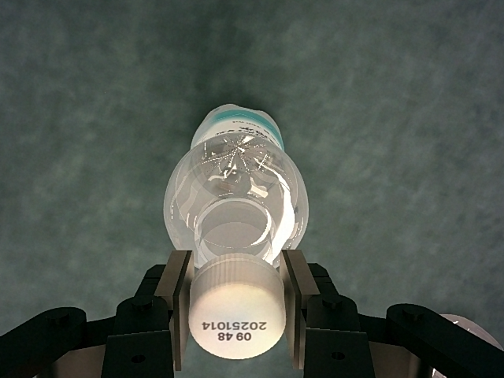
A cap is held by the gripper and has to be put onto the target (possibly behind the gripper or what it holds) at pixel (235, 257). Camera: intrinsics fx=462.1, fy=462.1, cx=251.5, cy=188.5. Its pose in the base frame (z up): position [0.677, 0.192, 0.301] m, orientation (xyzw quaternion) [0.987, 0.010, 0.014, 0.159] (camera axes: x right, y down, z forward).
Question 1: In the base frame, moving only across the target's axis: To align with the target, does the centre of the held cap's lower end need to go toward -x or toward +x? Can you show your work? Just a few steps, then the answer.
Move to the right ≈ -0.8 mm, along [1.00, 0.00, 0.00]
Move further from the camera ≈ -9.8 mm, along [0.00, -1.00, 0.00]
x: -0.8 × 1.0 + -9.8 × 0.0 = -0.8 mm
Answer: -x
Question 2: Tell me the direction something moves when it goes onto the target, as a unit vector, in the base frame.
[0.00, 0.00, -1.00]
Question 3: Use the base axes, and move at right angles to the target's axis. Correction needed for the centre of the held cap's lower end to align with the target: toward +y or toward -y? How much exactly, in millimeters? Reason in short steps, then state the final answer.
Move to the right ≈ -0.8 mm, along [1.00, 0.00, 0.00]
Move further from the camera ≈ -9.8 mm, along [0.00, -1.00, 0.00]
y: -0.8 × 0.0 + -9.8 × -1.0 = 9.8 mm
Answer: 9.8 mm +y
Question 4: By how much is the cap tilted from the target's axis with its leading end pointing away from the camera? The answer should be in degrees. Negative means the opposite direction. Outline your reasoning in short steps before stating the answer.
If it were straight, the cap would be seen about 31° from end-on
It's seen about 37° from end-on
Its rear end leans 37 - 31 = 6° further from the camera, so its leading end points nearer to the camera
Answer: -6
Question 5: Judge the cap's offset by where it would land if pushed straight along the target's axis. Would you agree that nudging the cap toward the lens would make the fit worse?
No
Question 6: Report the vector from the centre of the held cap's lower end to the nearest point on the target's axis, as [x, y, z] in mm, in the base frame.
[-0.8, 9.8, 0.0]
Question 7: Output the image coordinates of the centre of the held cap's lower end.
(237, 292)
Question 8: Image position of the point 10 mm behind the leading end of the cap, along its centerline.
(237, 313)
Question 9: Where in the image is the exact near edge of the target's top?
(235, 221)
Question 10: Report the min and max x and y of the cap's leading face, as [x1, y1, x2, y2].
[190, 252, 284, 329]
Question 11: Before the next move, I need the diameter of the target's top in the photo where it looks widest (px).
76
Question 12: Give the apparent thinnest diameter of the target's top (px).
68
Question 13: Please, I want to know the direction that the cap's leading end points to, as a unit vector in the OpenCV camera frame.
[-0.03, -0.42, 0.91]
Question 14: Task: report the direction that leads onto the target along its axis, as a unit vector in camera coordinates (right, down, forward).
[-0.02, -0.31, 0.95]
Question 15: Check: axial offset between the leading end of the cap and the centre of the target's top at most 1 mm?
no
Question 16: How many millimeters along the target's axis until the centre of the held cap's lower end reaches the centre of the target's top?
5.8 mm
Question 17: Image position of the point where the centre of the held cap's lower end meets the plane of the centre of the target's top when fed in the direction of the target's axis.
(237, 283)
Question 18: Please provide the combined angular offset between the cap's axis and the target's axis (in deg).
6
